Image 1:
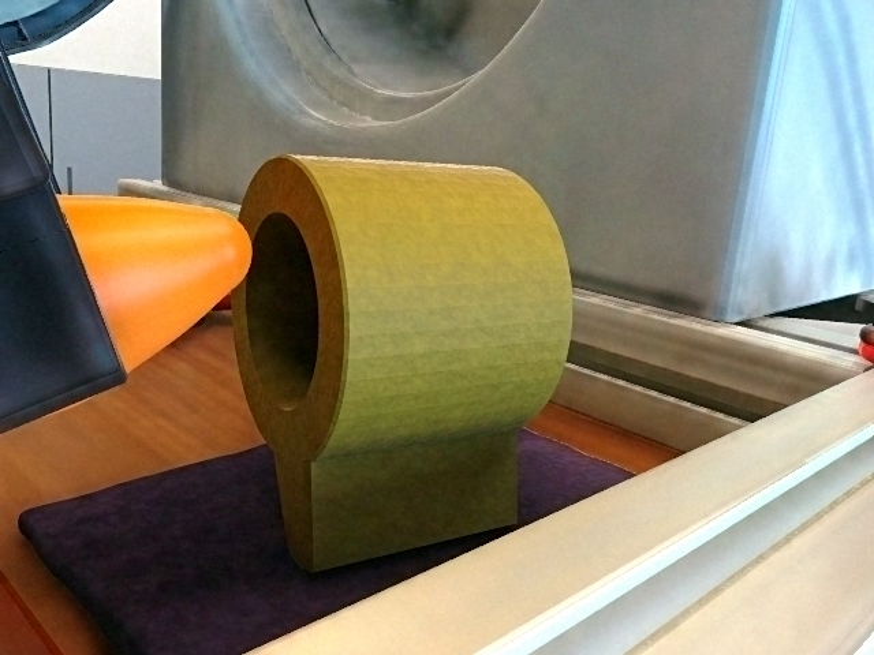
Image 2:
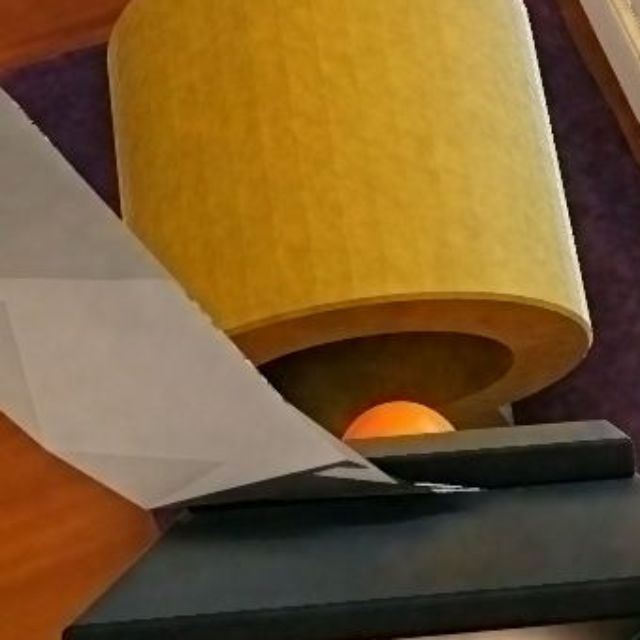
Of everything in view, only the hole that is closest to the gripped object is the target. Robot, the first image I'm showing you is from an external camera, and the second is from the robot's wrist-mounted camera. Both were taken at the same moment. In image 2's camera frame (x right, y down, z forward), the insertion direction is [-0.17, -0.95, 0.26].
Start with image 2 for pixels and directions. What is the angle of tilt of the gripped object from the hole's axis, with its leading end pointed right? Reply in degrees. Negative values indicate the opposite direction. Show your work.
Leading end at (392, 401)
10 mm back along its center line: (404, 490)
If it were straight, that would be at (405, 488)
The difference has a component of 1.6 px left
At about 9.04 px/mm, that's 1.6 / 9.04 = 0.2 mm
Its rear end leans asin(0.2 / 10) = 1° that way, so its leading end points right
So: 1

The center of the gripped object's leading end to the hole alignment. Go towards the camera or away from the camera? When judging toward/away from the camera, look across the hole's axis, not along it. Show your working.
Image 2: leading end at (392, 401), hole at (373, 382)
Image 1: leading end at (248, 239), hole at (278, 311)
Let g be the gap along the axis, d the offset away from image 2's camera, and s the offset to the right in image 2
s ≈ 1.8 mm
In image 2 it looks 2.5 mm out along the axis: 0.96 g + 0.29 d = 2.5
In image 1 it looks -12.6 mm across the axis (down is positive): 0.96 d + 0.29 s = -12.6
Solving: g = 6.7 mm, d = -13.7 mm
So: away

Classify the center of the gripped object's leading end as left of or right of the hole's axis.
right

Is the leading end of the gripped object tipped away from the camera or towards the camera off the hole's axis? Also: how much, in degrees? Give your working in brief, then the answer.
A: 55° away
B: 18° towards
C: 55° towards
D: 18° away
If it were straight, the gripped object would be seen about 74° from end-on
It's seen about 92° from end-on
Its rear end leans 92 - 74 = 18° away from the camera, so its leading end points towards the camera
So: B
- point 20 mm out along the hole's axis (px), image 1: (164, 317)
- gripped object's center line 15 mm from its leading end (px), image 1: (161, 266)
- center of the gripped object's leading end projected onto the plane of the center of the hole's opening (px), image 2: (383, 345)
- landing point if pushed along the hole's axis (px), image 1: (286, 239)

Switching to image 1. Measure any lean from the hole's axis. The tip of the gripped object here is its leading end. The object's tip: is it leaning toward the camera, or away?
toward

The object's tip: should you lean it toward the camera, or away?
away
